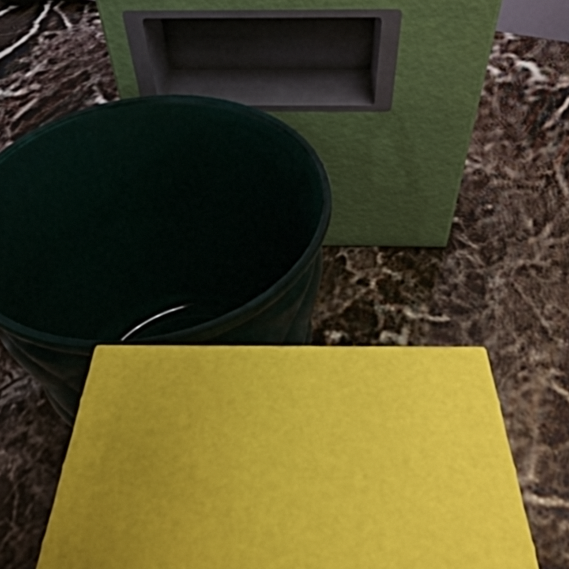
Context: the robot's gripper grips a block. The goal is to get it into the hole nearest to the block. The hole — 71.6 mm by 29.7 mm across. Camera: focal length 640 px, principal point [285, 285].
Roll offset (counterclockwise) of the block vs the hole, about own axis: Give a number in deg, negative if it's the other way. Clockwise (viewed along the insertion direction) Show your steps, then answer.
Across its leading end, its midline runs from [109, 384] to [471, 386]
Matched to the hole, that would run from [110, 385] to [472, 385]
So it's rolled about 1° clockwise
So: -1

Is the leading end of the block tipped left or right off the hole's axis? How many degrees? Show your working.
Leading end at [289, 385]
30 mm back along its center line: [287, 545]
If it were straight, that would be at [282, 545]
The difference has a component of 5.1 px right
At about 6.28 px/mm, that's 5.1 / 6.28 = 0.8 mm
Its rear end leans asin(0.8 / 30) = 2° that way, so its leading end points left
So: Left, 2°

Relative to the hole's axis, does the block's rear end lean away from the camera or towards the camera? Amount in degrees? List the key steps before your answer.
If it were straight, the block would be seen about 57° from end-on
It's seen about 57° from end-on
Its rear end leans 57 - 57 = 0°
So: 0°

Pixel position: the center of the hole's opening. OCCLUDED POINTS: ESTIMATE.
[263, 64]

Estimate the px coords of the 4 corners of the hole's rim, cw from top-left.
[141, 18], [382, 17], [374, 105], [158, 105]

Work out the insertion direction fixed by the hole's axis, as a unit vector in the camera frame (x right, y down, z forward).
[0.04, -0.74, 0.67]

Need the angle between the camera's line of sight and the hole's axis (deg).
29°

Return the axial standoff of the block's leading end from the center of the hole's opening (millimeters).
118.6 mm

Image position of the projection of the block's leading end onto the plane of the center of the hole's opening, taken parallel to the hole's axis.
[304, 65]
